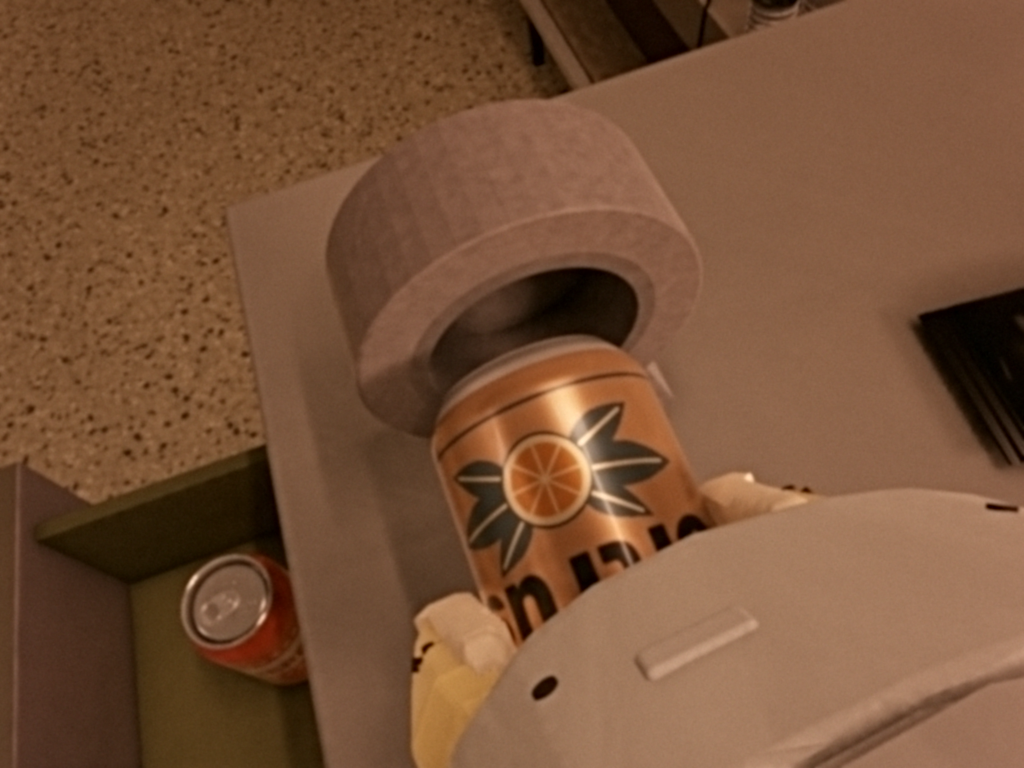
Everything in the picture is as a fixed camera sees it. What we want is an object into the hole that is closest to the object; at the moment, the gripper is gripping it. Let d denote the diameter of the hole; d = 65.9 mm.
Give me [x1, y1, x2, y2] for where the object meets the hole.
[250, 230, 720, 700]
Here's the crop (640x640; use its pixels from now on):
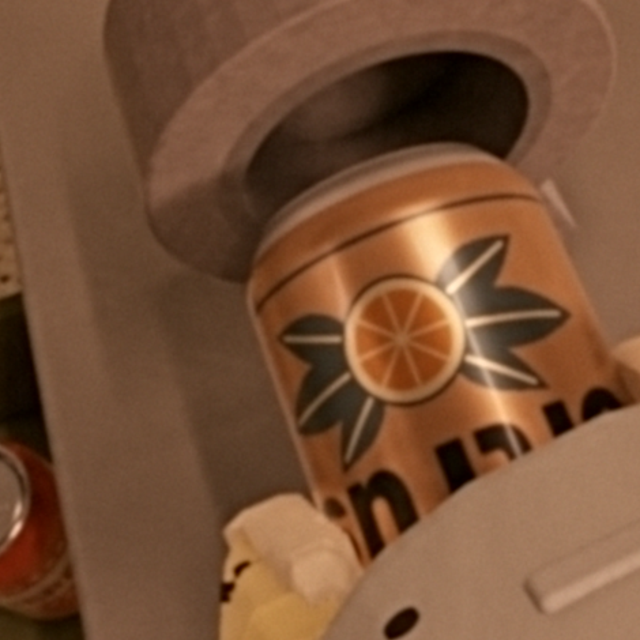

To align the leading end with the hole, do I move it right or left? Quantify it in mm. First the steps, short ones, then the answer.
Leading end at (374, 205), hole at (389, 156)
Gap along the axis ≈ 9.3 mm
Pushed straight in, it lands at (360, 171)
Its miss has a component of 32.5 px left
Scale that way ≈ 4.56 px/mm
Offset = 32.5 / 4.56 = 7.1 mm
=> 7.1 mm right

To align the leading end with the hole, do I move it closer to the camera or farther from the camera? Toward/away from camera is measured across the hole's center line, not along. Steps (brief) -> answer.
Leading end at (374, 205), hole at (389, 156)
Gap along the axis ≈ 9.3 mm
Pushed straight in, it lands at (360, 171)
Its miss has a component of 2.9 px farther from the camera
Scale that way ≈ 2.42 px/mm
Offset = 2.9 / 2.42 = 1.2 mm
=> closer

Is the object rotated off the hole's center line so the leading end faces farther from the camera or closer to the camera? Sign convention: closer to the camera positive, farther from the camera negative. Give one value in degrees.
+10
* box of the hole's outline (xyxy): [243, 50, 529, 242]
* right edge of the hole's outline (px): (528, 97)
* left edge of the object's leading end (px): (260, 253)
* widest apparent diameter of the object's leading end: 250 px
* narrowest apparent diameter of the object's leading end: 84 px
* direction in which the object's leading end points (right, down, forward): [-0.35, -0.87, 0.34]
